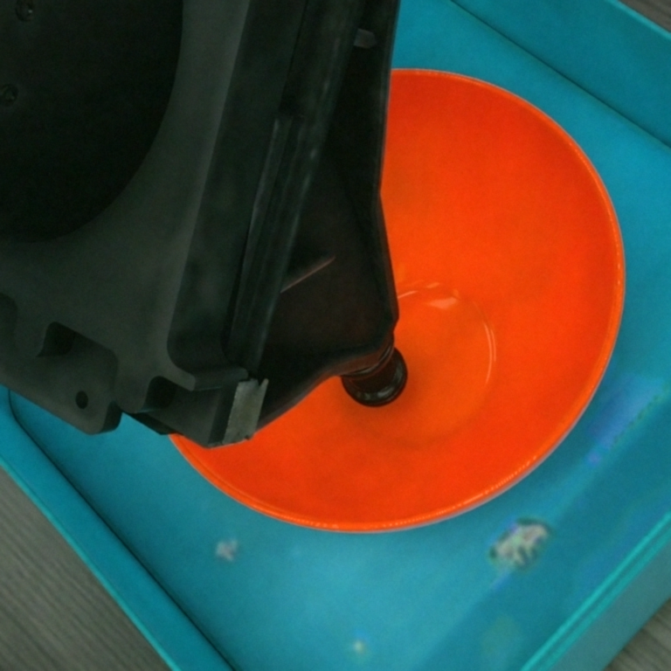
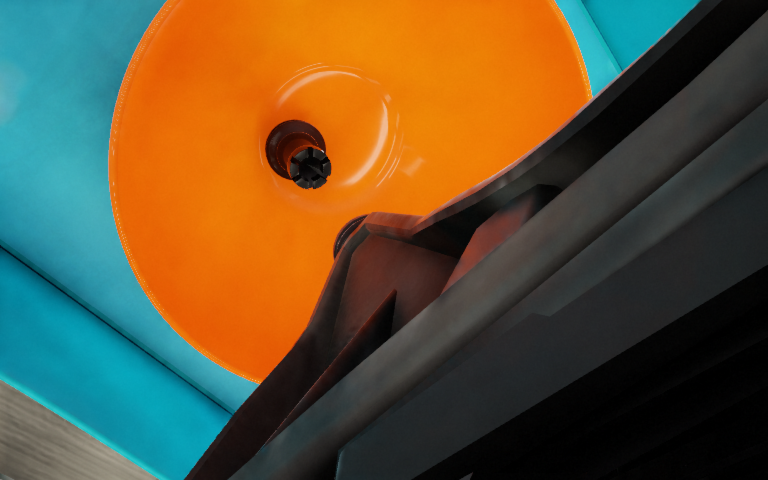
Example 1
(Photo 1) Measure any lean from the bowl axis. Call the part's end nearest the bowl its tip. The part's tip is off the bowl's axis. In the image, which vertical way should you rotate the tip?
Up
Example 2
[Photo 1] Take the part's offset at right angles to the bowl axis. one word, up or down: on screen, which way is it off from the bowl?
down
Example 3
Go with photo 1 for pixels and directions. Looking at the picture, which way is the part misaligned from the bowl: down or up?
Down
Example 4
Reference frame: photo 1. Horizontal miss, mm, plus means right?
-2.1 mm
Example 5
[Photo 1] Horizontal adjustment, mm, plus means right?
2.1 mm
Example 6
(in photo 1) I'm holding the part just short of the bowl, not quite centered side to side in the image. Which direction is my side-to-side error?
Leftward.
